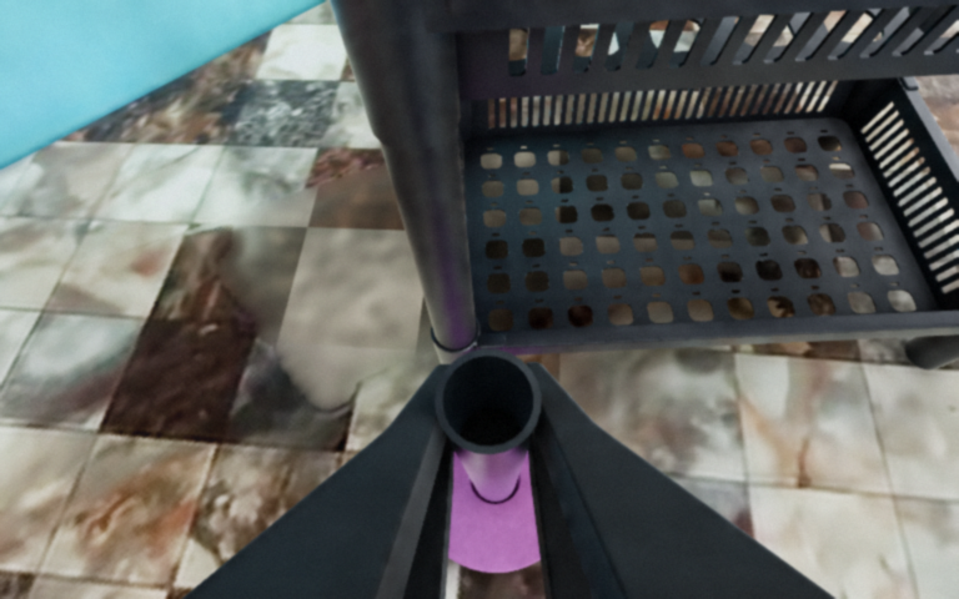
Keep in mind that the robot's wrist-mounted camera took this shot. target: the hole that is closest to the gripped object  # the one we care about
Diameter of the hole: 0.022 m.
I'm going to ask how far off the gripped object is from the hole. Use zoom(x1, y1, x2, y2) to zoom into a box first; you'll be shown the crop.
zoom(420, 400, 550, 530)
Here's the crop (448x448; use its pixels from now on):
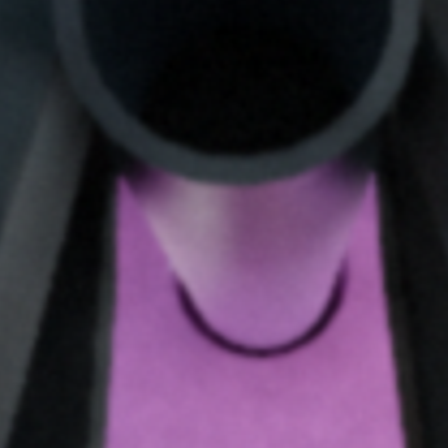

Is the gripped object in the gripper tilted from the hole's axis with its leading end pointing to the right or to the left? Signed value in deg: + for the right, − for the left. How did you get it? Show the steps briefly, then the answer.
Leading end at x=260, y=271
50 mm back along its center line: x=256, y=222
If it were straight, that would be at x=257, y=200
The difference has a component of 1.8 px to the left
At about 10.46 px/mm, that's 1.8 / 10.46 = 0.2 mm
Its rear end leans asin(0.2 / 50) = 0° that way
Answer: 0

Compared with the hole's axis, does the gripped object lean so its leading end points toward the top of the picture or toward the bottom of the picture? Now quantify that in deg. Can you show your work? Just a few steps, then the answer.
Leading end at x=260, y=271
50 mm back along its center line: x=256, y=222
If it were straight, that would be at x=257, y=200
The difference has a component of 21.5 px toward the bottom of the picture
At about 10.84 px/mm, that's 21.5 / 10.84 = 2.0 mm
Its rear end leans asin(2.0 / 50) = 2° that way, so its leading end points toward the top of the picture
Answer: up, 2°

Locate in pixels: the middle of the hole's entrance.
x=259, y=261

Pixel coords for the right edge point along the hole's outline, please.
x=349, y=260

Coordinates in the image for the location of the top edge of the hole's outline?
x=258, y=168

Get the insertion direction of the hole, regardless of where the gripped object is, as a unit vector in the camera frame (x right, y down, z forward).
[0.03, 0.45, 0.89]

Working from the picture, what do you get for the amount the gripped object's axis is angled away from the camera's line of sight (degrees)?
5°

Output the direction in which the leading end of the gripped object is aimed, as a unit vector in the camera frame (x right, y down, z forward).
[0.04, 0.41, 0.91]

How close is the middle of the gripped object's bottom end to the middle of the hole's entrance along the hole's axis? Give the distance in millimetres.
Can't tell exactly from nearly end-on: roughly 0 to 13 mm. A look from the side would settle it.

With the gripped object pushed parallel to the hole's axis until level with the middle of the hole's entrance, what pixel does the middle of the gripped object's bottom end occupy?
x=260, y=274

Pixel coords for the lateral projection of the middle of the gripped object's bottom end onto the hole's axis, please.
x=259, y=257
